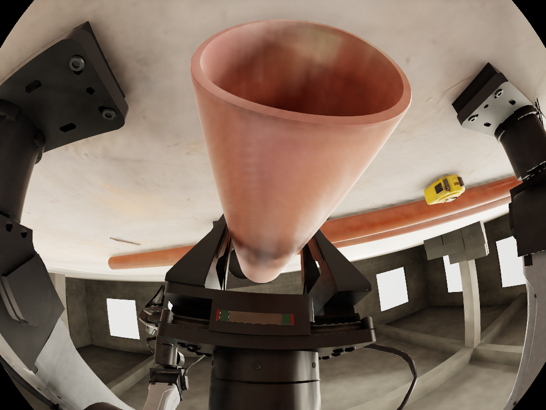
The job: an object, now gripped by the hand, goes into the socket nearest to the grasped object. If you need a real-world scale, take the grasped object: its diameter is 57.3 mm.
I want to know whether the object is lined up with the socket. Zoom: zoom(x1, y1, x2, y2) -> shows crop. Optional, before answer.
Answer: zoom(190, 200, 320, 330)
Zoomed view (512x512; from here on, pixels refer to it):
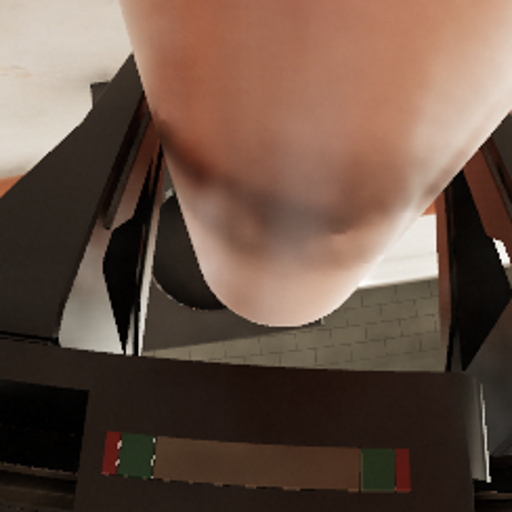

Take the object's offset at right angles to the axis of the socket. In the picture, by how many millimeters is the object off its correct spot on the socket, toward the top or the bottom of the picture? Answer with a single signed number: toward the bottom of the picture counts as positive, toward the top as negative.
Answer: +6.9 mm

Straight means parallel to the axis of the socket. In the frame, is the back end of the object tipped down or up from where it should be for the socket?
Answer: up

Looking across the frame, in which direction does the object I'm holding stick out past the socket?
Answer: To the right.
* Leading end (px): [282, 242]
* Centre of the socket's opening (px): [208, 243]
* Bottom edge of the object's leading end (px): [281, 327]
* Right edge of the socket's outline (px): [275, 245]
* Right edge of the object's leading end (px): [367, 242]
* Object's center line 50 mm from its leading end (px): [289, 208]
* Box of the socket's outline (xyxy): [141, 177, 274, 310]
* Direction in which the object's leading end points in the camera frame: [-0.09, 0.43, 0.90]

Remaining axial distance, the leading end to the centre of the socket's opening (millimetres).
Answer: Hard to tell from nearly end-on: about 97 to 138 mm. A side view would settle it.
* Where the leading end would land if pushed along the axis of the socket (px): [277, 260]
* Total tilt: 6 degrees
